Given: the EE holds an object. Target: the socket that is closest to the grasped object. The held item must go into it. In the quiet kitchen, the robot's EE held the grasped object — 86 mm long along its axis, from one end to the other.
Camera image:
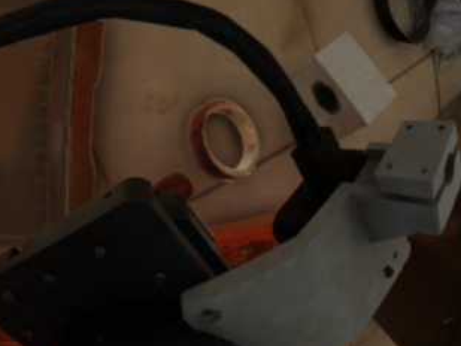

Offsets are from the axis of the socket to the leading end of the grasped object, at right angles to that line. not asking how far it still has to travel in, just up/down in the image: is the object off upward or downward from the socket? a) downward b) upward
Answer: b
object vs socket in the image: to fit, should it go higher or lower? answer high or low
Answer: low
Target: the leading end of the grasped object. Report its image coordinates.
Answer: (188, 179)
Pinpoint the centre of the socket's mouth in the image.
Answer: (325, 98)
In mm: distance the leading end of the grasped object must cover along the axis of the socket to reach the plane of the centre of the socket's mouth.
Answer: 100.9 mm
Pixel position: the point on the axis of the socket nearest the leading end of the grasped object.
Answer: (198, 194)
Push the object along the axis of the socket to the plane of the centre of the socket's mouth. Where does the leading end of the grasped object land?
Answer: (316, 85)
